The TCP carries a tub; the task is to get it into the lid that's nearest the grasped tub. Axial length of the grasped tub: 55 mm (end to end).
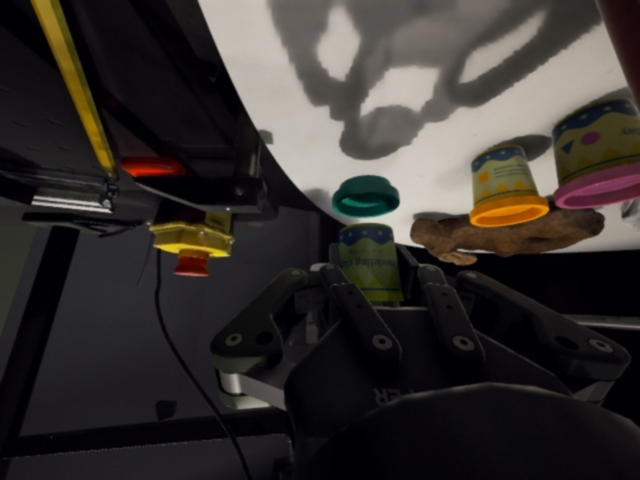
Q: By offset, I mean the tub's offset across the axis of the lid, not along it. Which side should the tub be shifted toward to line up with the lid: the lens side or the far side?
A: the far side
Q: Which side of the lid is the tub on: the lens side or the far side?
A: the lens side
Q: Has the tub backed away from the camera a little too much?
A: No
